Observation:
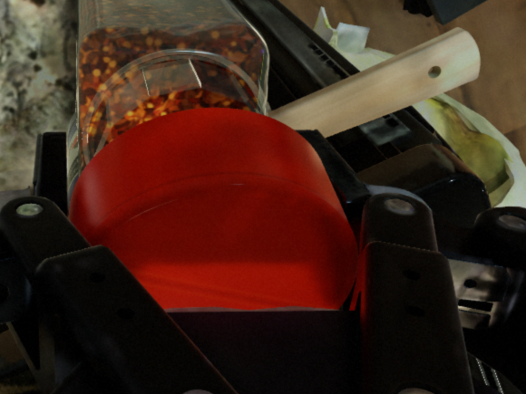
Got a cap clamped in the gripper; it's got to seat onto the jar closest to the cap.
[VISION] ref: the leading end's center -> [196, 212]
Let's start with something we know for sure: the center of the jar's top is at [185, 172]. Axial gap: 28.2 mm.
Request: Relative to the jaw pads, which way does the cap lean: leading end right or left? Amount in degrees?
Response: 1 degree right
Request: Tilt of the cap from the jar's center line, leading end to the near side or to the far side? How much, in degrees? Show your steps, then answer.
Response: If it were straight, the cap would be seen about 33° from end-on
It's seen about 45° from end-on
Its rear end leans 45 - 33 = 12° to the far side, so its leading end points to the near side
Answer: 12 degrees to the near side
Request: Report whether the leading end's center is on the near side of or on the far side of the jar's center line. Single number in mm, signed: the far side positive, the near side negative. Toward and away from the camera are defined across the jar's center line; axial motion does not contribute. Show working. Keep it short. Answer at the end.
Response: Leading end at [196, 212], jar at [185, 172]
Gap along the axis ≈ 28.2 mm
Pushed straight on, it lands at [178, 155]
Its miss has a component of 18.6 px to the near side
Scale that way ≈ 3.34 px/mm
Offset = 18.6 / 3.34 = 5.6 mm
Answer: -5.6
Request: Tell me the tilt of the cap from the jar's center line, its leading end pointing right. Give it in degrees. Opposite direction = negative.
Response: +4
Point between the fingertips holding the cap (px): [172, 160]
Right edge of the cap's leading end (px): [327, 181]
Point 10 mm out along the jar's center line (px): [191, 191]
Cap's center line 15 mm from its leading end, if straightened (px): [208, 252]
